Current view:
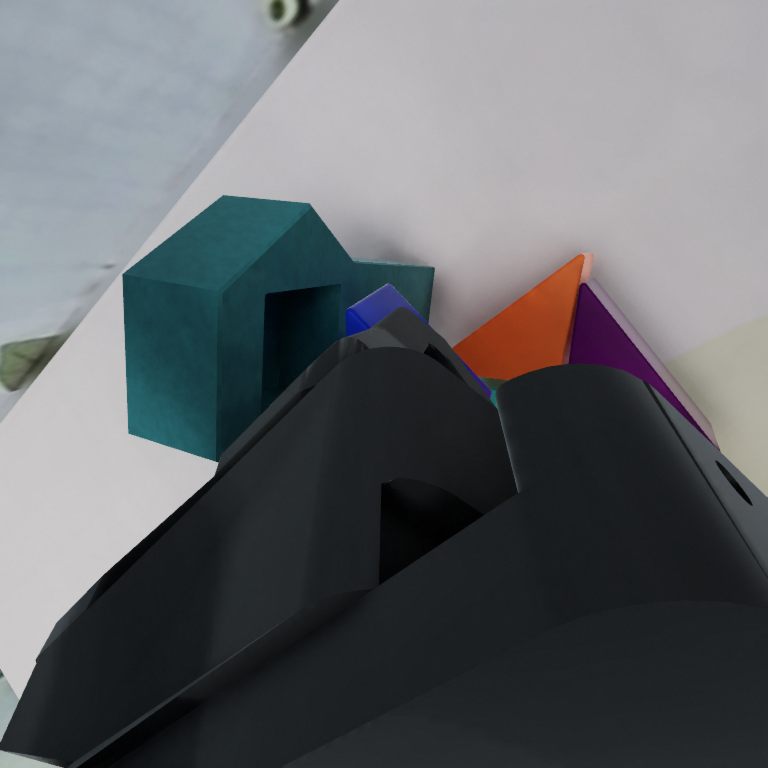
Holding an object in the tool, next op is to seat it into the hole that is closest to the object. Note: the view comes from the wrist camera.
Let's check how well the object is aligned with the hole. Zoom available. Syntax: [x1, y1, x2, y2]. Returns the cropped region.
[220, 190, 560, 530]
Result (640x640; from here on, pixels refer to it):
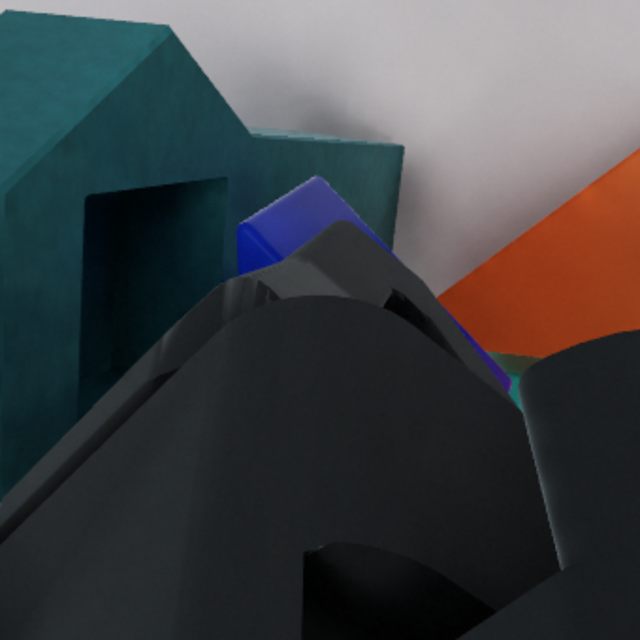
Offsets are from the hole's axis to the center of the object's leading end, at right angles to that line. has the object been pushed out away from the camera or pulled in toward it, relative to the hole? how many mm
pushed out away from the camera, 10.8 mm
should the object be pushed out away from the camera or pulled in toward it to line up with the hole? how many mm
pulled in toward the camera, 10.8 mm
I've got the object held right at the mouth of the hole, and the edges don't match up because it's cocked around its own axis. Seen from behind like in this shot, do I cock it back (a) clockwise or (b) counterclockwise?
a
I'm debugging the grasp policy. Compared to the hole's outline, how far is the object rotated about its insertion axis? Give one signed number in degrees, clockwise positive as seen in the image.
-6°
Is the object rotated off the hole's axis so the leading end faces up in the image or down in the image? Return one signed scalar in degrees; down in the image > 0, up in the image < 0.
7
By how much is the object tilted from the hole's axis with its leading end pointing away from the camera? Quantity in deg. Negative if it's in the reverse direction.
-6
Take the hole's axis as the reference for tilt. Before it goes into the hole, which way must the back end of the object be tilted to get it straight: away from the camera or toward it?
The back end must be tilted 6° toward the camera.
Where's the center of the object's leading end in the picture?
[280, 308]
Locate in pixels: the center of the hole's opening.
[157, 308]
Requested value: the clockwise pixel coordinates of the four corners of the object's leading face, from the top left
[233, 223], [311, 174], [315, 372], [244, 459]
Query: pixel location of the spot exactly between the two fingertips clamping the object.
[313, 315]
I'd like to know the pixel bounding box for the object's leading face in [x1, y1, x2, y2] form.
[233, 174, 315, 459]
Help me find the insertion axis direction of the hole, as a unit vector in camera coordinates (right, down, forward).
[-0.90, -0.20, 0.38]
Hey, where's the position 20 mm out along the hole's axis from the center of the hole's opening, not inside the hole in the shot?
[313, 342]
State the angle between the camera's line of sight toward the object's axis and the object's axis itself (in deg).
72
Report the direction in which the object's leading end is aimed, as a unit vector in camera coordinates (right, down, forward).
[-0.96, -0.08, 0.28]
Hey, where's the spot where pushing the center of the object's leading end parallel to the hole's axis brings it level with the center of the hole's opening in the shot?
[206, 293]
